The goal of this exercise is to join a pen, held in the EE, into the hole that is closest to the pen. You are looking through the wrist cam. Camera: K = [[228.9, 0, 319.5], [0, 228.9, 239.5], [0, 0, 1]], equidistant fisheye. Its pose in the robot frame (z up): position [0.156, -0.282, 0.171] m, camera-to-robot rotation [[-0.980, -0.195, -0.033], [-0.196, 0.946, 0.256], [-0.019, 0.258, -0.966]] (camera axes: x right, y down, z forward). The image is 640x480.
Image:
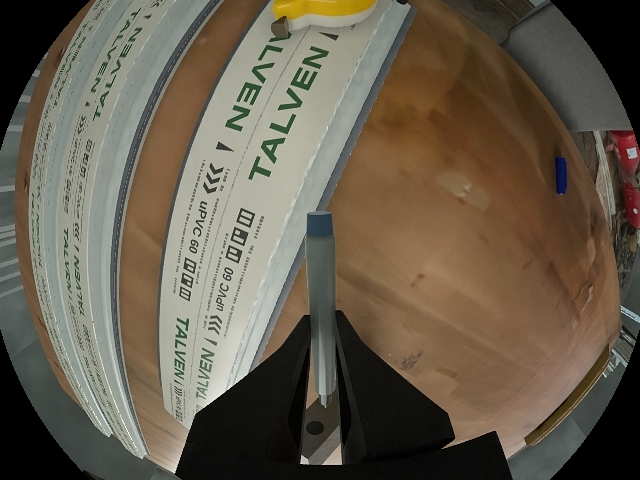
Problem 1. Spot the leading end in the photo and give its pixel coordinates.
(325, 406)

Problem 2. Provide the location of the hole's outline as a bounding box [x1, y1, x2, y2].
[305, 420, 324, 435]

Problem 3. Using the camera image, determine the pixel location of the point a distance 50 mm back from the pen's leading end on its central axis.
(324, 360)

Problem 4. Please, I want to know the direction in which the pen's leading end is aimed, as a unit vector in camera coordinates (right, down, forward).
[0.03, 0.97, 0.26]

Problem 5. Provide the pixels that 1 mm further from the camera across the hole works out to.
1.0

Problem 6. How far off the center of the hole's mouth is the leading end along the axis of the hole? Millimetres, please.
37.6 mm

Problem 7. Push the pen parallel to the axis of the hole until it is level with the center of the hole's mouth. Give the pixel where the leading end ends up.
(325, 429)

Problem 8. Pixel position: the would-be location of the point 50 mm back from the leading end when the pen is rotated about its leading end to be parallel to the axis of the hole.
(325, 360)

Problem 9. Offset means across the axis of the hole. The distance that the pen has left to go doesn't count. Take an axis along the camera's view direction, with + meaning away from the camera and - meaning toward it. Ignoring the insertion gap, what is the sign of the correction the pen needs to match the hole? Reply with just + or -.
+

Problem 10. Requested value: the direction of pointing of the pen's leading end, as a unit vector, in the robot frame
[-0.23, 0.97, 0.00]

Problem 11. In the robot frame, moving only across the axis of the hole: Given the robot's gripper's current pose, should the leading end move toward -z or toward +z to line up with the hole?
-z

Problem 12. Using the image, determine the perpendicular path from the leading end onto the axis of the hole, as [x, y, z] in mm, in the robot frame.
[8.1, 1.7, -1.7]

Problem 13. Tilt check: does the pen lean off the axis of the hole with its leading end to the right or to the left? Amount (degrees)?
right, 1°

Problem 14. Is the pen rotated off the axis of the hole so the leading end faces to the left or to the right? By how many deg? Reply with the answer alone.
right, 1°

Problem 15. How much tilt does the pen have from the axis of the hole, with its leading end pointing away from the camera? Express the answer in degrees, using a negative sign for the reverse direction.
0

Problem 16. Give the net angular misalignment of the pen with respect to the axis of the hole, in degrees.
1°
